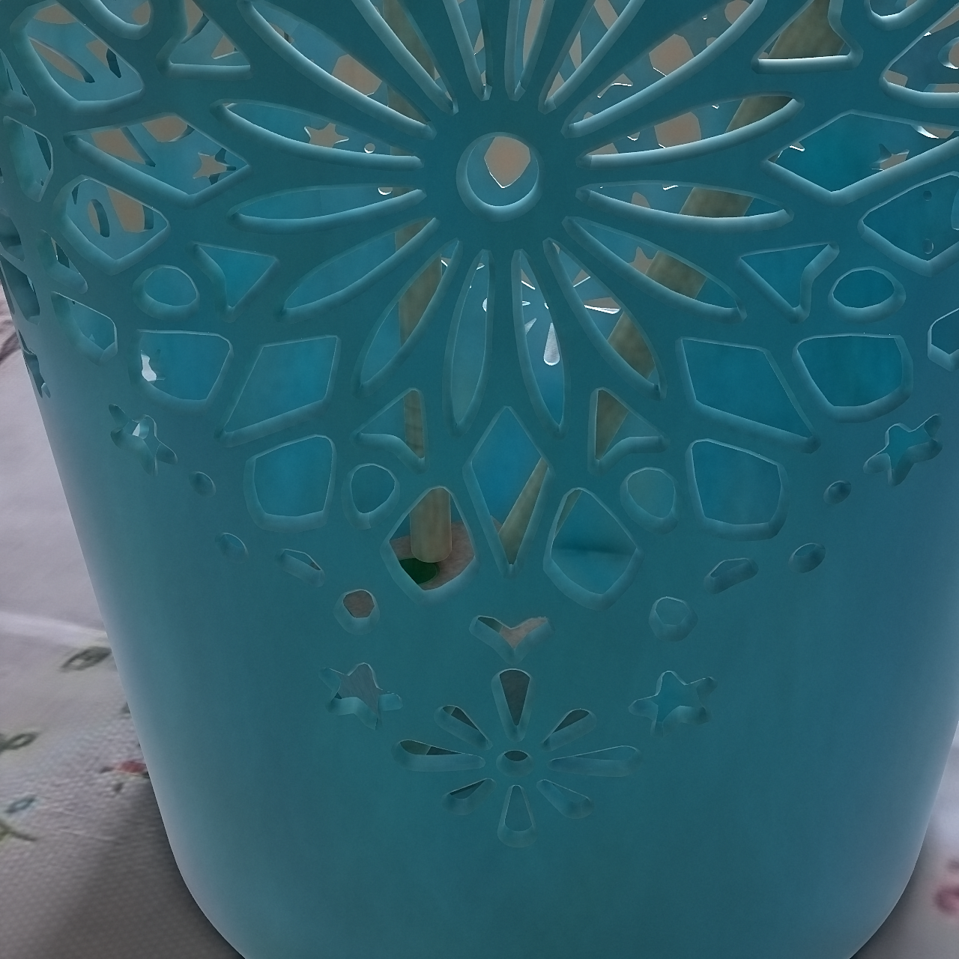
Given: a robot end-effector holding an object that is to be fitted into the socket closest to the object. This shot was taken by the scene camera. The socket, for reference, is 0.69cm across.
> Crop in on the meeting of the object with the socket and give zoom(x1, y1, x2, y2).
zoom(370, 470, 550, 650)
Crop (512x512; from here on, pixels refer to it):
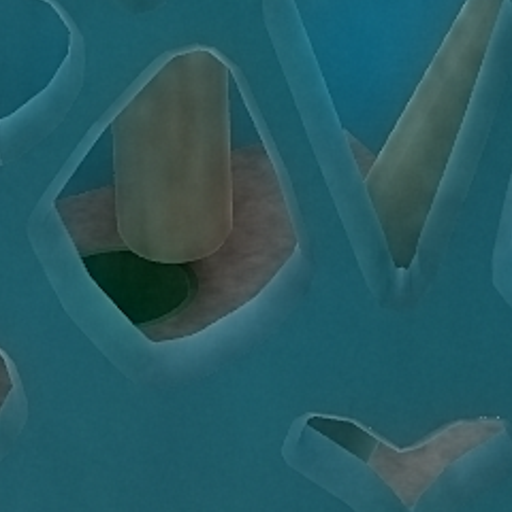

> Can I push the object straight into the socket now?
Not yet. Move the object 2.9 mm left and 1.9 mm to the near side. Then slide it straight in.

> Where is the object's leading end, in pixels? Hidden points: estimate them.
(175, 241)

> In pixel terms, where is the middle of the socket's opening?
(118, 288)

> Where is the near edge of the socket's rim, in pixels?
(120, 326)

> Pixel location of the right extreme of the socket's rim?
(190, 283)

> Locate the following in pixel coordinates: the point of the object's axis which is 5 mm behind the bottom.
(172, 153)

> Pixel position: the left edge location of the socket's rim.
(46, 292)

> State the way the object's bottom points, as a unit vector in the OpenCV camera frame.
[0.02, 0.87, 0.48]

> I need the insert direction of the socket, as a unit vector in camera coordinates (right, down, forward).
[0.03, 0.88, 0.47]

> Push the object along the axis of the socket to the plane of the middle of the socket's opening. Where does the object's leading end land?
(177, 264)
